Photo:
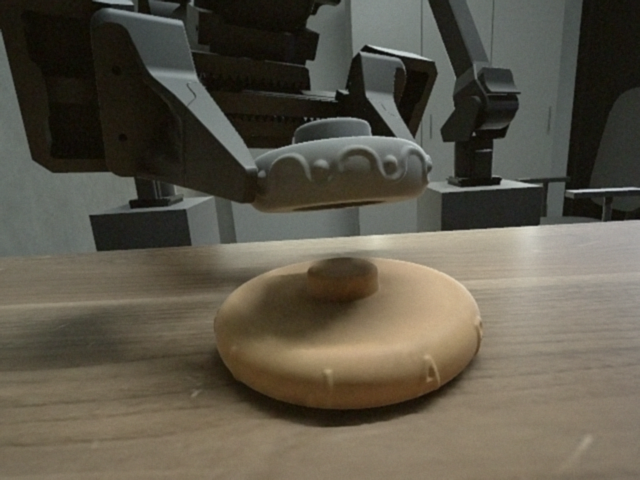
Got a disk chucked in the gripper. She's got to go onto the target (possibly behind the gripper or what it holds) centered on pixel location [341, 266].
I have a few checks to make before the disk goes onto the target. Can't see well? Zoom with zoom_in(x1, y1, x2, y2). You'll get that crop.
zoom_in(240, 60, 470, 290)
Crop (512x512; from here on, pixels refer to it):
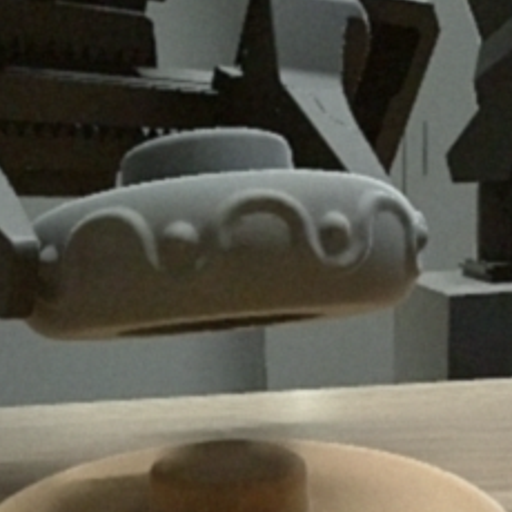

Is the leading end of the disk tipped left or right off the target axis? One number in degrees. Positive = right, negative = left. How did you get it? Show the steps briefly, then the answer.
Leading end at [219, 325]
20 mm back along its center line: [207, 193]
If it were straight, that would be at [212, 190]
The difference has a component of 4.9 px left
At about 6.72 px/mm, that's 4.9 / 6.72 = 0.7 mm
Its back end leans asin(0.7 / 20) = 2° that way, so its leading end points right
Answer: 2

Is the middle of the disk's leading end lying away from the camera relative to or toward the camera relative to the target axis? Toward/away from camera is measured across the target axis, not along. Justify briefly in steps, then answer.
Leading end at [219, 325], target at [226, 459]
Gap along the axis ≈ 22.8 mm
Pushed straight on, it lands at [227, 467]
Its miss has a component of 8.0 px toward the camera
Scale that way ≈ 1.97 px/mm
Offset = 8.0 / 1.97 = 4.1 mm
Answer: toward

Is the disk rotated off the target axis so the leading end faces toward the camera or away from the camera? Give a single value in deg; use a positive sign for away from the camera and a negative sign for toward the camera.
-12

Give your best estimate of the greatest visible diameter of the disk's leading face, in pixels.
376 px

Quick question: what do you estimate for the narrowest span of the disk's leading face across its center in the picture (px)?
19 px

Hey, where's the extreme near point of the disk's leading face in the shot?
[217, 313]

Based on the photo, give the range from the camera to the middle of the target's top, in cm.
13.5 cm
